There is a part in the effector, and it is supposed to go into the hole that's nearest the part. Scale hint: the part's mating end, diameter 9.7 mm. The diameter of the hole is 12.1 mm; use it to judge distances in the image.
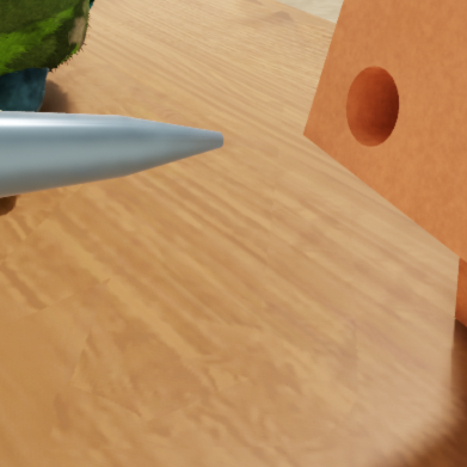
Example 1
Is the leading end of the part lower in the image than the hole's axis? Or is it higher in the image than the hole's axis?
lower
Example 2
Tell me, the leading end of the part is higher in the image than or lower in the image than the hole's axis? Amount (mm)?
6 mm lower
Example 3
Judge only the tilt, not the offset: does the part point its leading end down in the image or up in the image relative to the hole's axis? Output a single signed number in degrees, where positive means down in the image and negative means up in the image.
-5
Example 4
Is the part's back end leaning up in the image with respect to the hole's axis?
no
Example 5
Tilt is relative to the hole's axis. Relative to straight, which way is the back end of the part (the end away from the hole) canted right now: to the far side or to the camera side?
Far side
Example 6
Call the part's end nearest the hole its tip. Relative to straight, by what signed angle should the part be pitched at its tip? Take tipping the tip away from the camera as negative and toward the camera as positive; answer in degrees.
-2°
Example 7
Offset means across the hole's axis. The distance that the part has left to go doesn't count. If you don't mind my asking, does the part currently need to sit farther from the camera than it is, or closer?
farther
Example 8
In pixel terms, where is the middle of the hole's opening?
(371, 106)
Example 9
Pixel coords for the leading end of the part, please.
(219, 139)
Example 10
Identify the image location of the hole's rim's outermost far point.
(346, 105)
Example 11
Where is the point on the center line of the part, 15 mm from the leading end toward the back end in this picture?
(103, 147)
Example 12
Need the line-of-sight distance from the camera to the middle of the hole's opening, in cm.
13.5 cm
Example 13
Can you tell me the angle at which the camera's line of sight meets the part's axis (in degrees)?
61
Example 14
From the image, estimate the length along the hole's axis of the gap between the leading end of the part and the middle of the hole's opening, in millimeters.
29
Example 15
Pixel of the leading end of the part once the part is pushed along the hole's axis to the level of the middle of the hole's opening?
(391, 145)
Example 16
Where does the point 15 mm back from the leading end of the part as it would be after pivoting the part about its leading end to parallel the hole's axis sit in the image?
(105, 135)
